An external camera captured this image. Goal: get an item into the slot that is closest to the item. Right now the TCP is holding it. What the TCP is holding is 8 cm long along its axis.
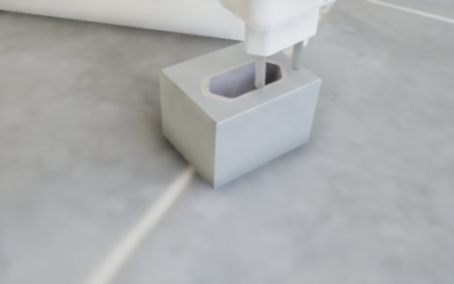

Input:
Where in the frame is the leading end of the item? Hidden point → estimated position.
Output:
[278, 76]
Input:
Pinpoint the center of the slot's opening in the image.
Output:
[245, 78]
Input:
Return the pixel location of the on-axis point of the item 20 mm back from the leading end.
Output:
[281, 31]
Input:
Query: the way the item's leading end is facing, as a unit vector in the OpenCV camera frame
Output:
[0.03, 0.70, 0.71]
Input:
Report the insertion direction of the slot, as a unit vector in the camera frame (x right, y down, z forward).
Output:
[-0.05, 0.74, 0.68]
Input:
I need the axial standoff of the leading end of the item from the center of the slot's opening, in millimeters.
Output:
1.8
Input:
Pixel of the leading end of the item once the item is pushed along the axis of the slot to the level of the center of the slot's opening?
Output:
[277, 80]
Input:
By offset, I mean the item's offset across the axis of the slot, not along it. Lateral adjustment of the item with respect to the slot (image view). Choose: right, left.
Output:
Left
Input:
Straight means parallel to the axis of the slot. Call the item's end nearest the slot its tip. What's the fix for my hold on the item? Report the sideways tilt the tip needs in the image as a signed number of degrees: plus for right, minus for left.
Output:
-4°
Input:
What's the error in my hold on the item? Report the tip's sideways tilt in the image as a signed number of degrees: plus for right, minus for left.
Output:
4°
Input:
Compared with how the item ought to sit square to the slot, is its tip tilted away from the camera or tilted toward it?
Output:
Away from the camera
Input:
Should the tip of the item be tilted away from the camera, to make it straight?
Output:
No
